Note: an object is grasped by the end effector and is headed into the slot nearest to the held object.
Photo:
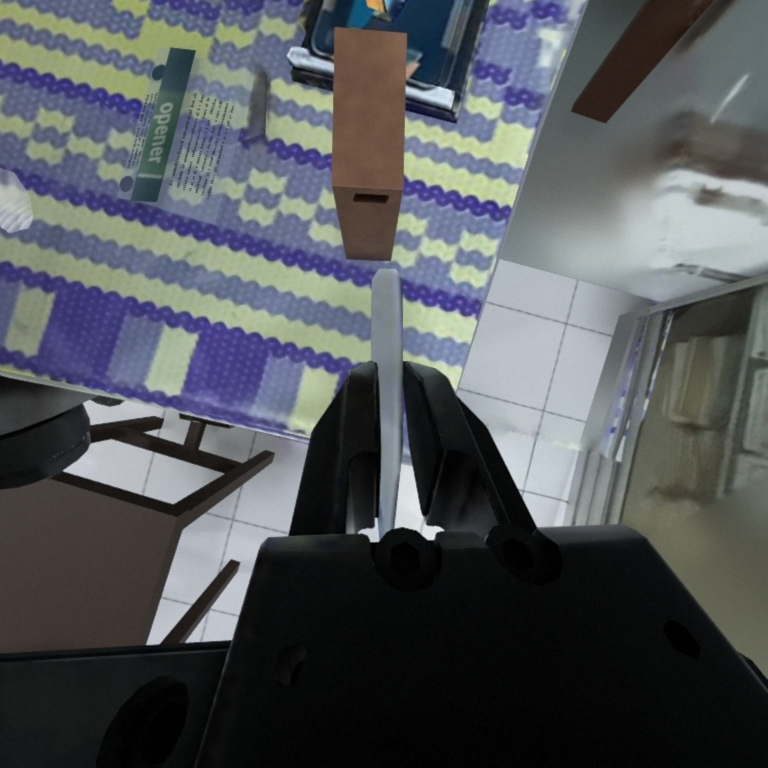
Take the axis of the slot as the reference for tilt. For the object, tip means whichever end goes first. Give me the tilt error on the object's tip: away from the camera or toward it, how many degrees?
Toward the camera, 9°
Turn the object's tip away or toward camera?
away
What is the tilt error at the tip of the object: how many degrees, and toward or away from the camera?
9° toward the camera
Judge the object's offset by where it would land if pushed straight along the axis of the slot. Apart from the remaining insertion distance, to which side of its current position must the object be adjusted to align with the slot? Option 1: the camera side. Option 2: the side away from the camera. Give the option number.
2
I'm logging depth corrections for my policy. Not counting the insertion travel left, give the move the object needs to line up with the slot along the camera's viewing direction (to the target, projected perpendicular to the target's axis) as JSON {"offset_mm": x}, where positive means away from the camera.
{"offset_mm": 7}
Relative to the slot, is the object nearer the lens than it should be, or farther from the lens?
Nearer
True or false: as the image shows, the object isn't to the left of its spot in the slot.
True
